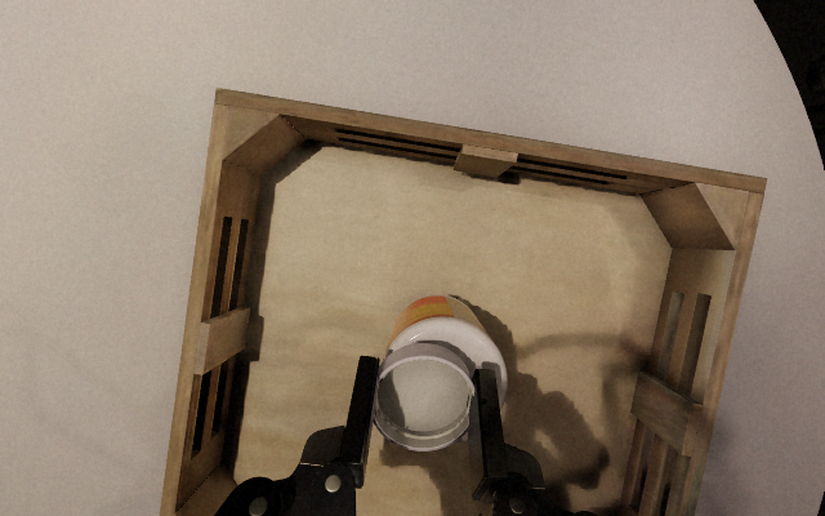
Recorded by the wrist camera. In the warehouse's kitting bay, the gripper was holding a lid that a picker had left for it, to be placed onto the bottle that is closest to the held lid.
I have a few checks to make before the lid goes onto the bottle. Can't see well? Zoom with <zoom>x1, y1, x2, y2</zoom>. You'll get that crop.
<zoom>230, 226, 520, 516</zoom>
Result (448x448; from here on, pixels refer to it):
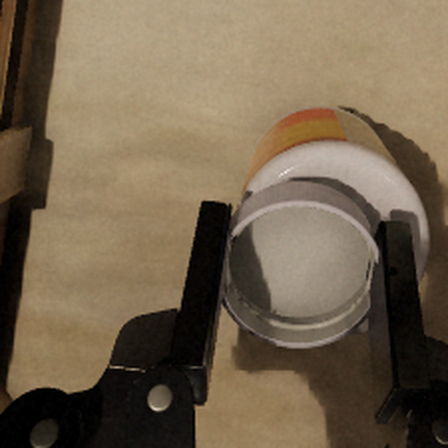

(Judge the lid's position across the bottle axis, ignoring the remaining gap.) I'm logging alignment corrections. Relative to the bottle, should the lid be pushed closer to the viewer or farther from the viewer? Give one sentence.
It should be pushed farther from the viewer.

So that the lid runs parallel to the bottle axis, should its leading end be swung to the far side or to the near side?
far side

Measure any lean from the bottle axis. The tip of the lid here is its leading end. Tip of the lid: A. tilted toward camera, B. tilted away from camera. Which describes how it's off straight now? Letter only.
A

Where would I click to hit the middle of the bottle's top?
[331, 246]

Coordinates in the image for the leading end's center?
[298, 249]

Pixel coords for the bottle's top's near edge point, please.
[322, 153]

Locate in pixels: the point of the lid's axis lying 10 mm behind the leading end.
[299, 274]

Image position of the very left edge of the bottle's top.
[237, 255]

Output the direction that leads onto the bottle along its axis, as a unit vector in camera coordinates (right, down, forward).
[0.02, -0.05, 1.00]

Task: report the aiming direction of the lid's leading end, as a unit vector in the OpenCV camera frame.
[0.00, -0.23, 0.97]

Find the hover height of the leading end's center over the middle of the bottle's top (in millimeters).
7.7

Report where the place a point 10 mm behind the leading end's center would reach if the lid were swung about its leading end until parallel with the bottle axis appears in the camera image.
[298, 267]

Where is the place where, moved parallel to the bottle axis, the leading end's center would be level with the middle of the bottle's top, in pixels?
[298, 238]

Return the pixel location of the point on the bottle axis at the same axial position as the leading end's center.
[333, 258]

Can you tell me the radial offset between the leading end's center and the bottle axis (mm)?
9.5
